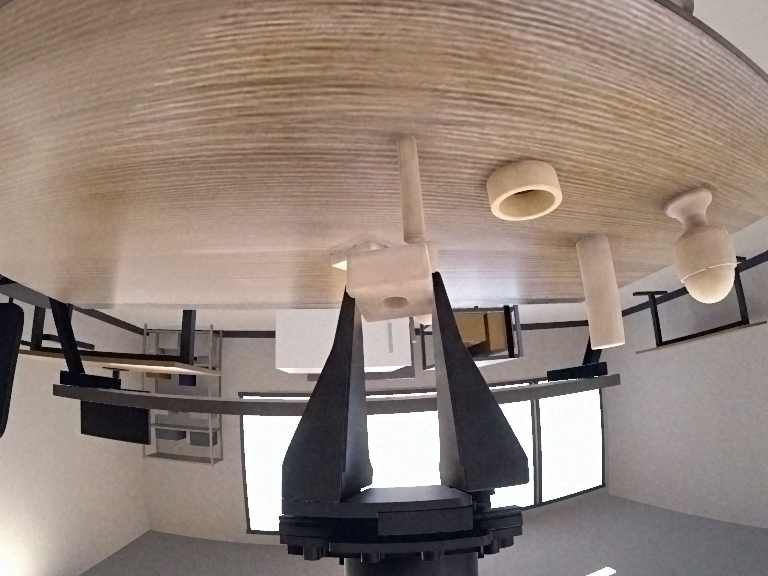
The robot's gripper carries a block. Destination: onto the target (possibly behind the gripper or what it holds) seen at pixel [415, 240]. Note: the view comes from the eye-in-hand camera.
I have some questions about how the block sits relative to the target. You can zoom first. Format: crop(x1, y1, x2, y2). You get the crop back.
crop(320, 170, 470, 320)
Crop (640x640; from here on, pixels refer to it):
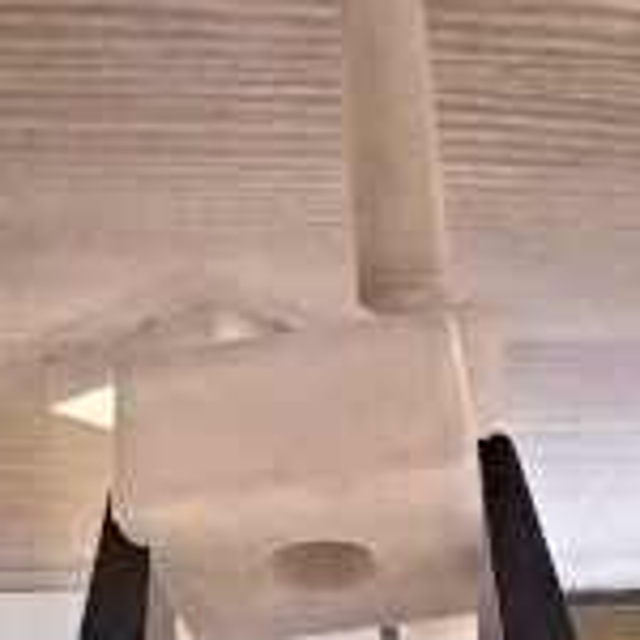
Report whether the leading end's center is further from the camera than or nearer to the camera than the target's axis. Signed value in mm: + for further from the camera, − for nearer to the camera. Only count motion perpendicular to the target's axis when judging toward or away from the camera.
4.7
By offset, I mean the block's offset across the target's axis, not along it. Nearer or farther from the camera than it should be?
farther
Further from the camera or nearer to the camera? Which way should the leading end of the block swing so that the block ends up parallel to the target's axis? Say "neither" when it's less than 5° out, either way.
Nearer
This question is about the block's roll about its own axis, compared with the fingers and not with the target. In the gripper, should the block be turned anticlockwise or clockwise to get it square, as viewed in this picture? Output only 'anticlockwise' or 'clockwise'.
clockwise
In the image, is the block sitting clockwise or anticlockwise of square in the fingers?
anticlockwise
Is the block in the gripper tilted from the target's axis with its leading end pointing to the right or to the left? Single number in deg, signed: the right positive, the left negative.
-1
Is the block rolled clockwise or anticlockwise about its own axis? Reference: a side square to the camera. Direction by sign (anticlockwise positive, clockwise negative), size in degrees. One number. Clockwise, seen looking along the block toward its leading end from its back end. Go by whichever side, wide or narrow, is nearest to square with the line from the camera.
10
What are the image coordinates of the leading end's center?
x=311, y=418
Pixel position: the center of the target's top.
x=405, y=299
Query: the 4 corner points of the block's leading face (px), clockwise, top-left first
x=109, y=359, x=452, y=302, x=488, y=471, x=195, y=515
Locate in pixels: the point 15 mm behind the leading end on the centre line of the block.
x=320, y=561
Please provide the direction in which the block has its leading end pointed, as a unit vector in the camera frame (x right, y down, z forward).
[-0.04, -0.87, 0.50]
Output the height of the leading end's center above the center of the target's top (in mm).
9.3 mm
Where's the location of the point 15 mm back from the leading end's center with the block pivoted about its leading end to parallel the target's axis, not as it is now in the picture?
x=319, y=576
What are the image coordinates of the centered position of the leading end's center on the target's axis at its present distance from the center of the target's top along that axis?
x=412, y=394
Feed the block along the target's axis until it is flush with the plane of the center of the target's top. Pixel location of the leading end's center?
x=306, y=325
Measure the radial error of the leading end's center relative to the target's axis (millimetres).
10.5 mm
